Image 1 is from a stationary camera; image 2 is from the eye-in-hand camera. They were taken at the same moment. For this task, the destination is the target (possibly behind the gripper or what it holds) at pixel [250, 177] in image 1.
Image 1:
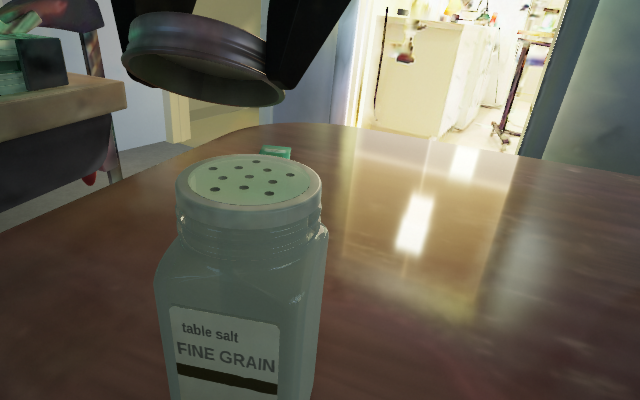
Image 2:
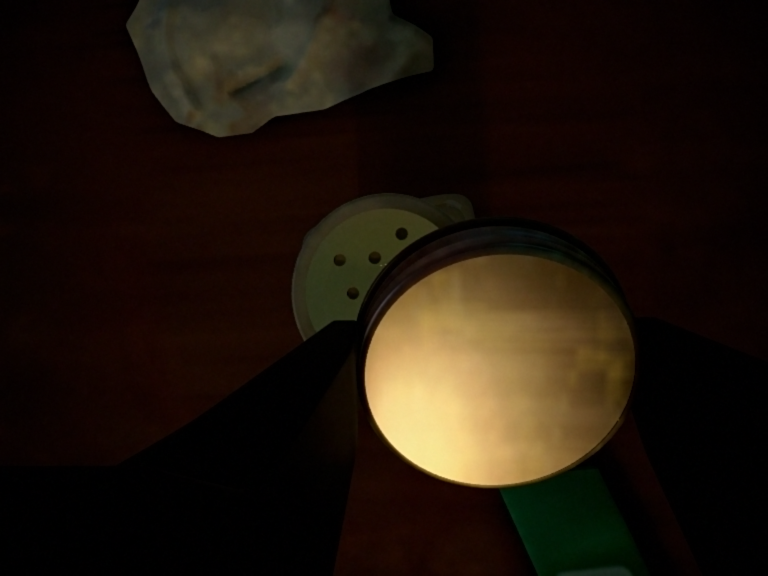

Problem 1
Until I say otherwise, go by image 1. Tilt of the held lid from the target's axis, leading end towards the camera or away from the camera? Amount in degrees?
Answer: towards, 26°
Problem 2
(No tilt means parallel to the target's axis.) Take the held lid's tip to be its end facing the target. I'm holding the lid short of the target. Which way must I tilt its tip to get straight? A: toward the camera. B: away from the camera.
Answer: B
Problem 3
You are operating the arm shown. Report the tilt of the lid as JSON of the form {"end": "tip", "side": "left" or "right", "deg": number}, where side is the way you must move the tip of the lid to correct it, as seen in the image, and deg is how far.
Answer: {"end": "tip", "side": "right", "deg": 10}
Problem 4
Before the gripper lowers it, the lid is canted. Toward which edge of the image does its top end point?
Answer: Right
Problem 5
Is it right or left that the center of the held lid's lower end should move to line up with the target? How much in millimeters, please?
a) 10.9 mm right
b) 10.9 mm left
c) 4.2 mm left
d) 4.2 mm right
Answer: a
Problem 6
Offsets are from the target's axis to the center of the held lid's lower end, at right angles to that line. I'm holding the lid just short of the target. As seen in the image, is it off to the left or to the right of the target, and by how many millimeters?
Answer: To the left, 10.9 mm
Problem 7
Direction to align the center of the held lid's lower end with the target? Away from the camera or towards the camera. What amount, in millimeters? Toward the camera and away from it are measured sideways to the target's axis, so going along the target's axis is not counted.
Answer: towards, 19.9 mm
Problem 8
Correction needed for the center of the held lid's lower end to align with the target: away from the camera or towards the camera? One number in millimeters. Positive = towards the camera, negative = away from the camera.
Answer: +19.9
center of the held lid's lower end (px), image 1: (207, 85)
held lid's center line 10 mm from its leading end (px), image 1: (212, 51)
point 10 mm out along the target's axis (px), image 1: (250, 141)
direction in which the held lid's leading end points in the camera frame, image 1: [-0.15, 0.99, -0.02]
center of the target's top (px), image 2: (385, 290)
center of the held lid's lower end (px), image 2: (490, 345)
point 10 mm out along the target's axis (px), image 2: (377, 287)
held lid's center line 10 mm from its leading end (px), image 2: (497, 377)
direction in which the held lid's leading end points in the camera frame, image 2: [0.03, -0.41, 0.91]
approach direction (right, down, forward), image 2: [0.15, 0.05, 0.99]
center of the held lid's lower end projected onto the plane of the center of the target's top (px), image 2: (489, 341)
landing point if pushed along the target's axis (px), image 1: (210, 152)
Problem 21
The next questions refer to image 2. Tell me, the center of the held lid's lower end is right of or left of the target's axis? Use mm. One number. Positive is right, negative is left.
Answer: +20.4
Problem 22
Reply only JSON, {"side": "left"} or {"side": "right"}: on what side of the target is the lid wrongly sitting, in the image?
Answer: {"side": "right"}
